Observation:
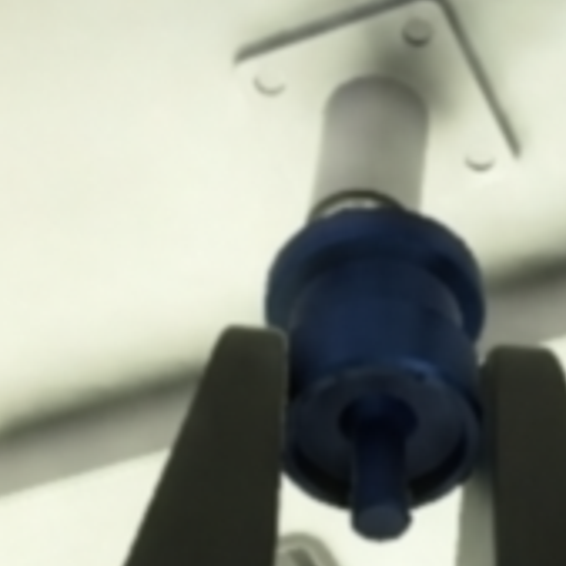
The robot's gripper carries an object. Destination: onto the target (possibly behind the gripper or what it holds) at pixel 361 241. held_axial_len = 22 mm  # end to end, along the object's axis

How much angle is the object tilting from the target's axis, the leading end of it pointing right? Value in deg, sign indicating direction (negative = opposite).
-5.2
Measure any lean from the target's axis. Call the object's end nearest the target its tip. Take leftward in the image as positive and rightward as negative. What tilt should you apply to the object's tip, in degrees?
-5.2°
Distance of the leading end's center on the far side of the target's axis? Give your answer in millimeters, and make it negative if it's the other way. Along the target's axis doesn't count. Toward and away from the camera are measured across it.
-6
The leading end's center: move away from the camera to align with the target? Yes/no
yes
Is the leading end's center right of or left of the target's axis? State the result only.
right
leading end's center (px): [374, 288]
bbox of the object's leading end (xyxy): [265, 201, 483, 370]
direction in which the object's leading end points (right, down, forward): [-0.02, -0.66, 0.75]
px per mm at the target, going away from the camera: 10.9
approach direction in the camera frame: [0.07, -0.66, 0.75]
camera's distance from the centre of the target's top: 15.6 cm
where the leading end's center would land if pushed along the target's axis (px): [387, 175]
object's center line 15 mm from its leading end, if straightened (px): [356, 443]
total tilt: 5.2°
